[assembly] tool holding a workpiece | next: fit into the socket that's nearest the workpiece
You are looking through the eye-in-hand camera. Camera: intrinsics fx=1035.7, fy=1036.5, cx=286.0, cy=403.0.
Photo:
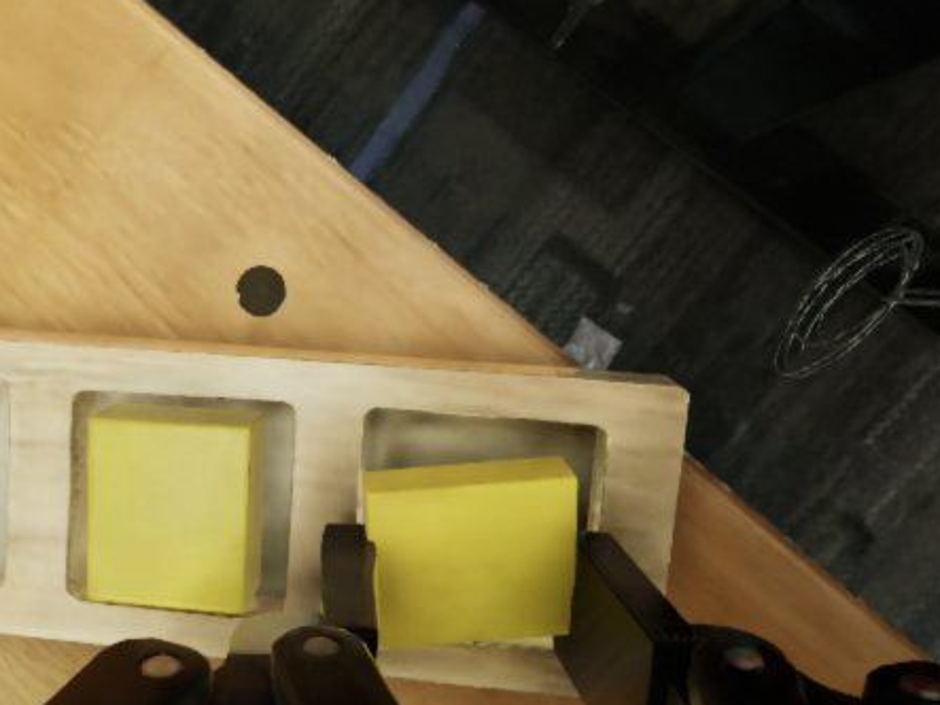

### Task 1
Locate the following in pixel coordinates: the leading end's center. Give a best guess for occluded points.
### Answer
(462, 539)
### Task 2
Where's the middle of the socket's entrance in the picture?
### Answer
(474, 530)
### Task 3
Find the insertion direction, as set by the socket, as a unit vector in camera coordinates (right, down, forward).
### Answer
[0.15, -0.13, 0.98]
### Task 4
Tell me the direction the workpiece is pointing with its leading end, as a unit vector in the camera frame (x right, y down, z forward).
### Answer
[0.00, -0.27, 0.96]
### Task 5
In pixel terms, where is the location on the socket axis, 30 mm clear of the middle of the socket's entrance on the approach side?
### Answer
(480, 586)
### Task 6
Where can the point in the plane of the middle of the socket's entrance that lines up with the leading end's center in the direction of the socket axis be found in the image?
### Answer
(461, 533)
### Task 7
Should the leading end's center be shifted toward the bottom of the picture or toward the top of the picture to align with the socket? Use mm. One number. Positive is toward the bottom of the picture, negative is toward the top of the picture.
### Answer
-0.5
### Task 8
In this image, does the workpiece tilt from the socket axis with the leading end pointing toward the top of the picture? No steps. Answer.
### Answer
Yes
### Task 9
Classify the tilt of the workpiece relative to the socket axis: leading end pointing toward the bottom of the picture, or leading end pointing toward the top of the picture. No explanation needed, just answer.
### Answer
Up
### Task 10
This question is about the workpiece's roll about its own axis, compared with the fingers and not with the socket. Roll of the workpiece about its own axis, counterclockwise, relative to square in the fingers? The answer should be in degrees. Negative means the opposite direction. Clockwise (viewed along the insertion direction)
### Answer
7
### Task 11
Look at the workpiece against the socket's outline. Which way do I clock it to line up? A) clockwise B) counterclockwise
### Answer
A
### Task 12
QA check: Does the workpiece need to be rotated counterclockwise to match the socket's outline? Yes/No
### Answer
No
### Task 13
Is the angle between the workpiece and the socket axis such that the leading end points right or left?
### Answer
Left
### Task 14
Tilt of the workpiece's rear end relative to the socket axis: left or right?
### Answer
Right
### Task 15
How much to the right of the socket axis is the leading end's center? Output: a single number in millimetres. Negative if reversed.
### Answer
-2.1
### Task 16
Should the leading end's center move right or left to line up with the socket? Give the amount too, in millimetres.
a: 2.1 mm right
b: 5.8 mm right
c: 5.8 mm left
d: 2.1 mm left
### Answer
a
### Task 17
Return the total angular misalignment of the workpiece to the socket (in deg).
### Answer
11°
